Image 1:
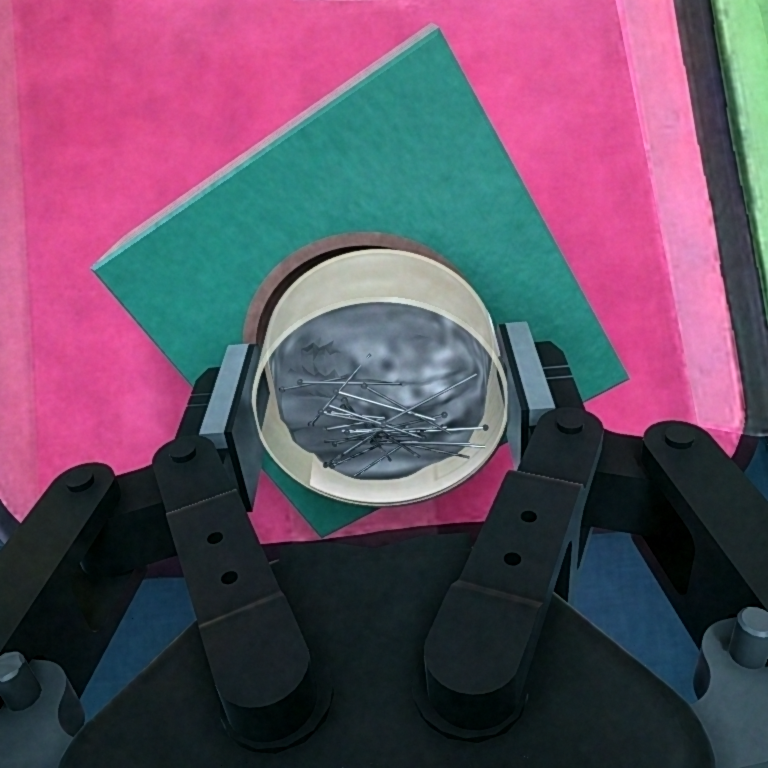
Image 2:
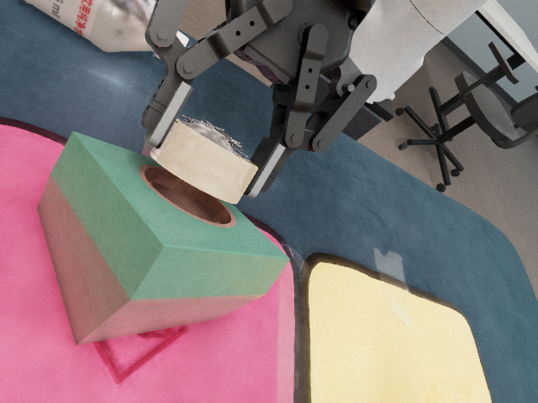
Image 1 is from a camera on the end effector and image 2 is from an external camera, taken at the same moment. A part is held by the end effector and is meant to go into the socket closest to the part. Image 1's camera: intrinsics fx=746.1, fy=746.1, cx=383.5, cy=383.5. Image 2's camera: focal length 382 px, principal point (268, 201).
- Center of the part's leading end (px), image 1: (380, 354)
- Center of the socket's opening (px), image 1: (366, 352)
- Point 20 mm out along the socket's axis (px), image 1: (365, 387)
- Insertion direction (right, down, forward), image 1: [0.00, -0.46, 0.89]
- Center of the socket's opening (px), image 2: (189, 195)
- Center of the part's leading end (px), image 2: (194, 178)
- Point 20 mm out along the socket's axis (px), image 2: (206, 168)
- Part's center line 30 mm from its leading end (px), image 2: (220, 134)
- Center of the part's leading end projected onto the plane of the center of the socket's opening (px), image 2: (184, 195)
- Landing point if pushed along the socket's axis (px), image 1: (380, 335)
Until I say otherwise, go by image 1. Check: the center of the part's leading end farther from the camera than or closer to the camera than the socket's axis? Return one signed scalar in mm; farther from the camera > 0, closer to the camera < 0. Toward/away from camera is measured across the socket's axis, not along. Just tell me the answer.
-5.3
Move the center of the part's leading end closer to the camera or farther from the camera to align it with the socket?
Farther
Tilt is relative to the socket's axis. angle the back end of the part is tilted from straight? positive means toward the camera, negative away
-6.4°
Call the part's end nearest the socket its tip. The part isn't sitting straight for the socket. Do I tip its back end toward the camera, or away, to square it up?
Toward
